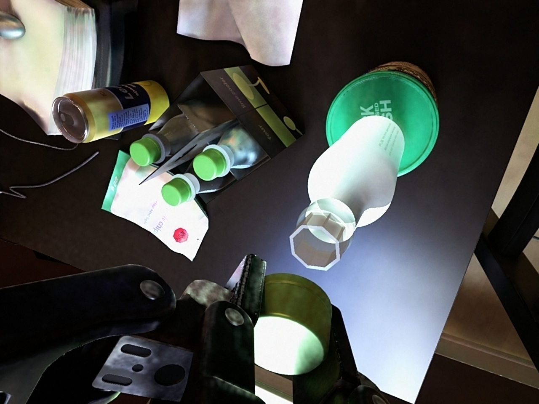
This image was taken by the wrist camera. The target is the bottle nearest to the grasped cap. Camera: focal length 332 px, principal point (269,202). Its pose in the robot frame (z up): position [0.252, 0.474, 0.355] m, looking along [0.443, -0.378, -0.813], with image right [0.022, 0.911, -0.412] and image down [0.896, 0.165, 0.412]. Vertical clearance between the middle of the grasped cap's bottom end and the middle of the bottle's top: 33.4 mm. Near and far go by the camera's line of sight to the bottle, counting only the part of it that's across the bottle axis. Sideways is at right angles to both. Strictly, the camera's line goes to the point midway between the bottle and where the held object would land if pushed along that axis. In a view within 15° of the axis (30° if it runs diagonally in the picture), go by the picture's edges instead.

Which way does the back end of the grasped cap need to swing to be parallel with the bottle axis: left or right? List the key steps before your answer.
Leading end at (289,304)
10 mm back along its center line: (283,329)
If it were straight, that would be at (277,326)
The difference has a component of 7.1 px right
At about 3.4 px/mm, that's 7.1 / 3.4 = 2.1 mm
Its back end leans asin(2.1 / 10) = 12° that way, so its leading end points left
Final answer: Left

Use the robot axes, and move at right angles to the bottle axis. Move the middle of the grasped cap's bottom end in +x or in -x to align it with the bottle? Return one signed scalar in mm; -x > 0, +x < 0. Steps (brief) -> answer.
Move right ≈ -2.2 mm, along [0.36, 0.93, 0.00]
Move away from the camera ≈ 0.3 mm, along [0.93, -0.36, 0.00]
x: -2.2 × 0.36 + 0.3 × 0.93 = -0.5 mm
Final answer: 0.5

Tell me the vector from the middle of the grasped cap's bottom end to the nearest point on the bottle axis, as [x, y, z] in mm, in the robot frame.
[-0.5, -2.1, 0.0]

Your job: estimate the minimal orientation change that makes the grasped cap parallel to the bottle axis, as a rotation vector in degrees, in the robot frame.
[11, -4, 0]

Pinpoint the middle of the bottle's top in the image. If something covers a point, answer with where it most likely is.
(314,248)

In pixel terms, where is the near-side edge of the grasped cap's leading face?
(305,277)

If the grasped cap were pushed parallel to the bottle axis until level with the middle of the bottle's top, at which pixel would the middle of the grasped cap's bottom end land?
(319,250)
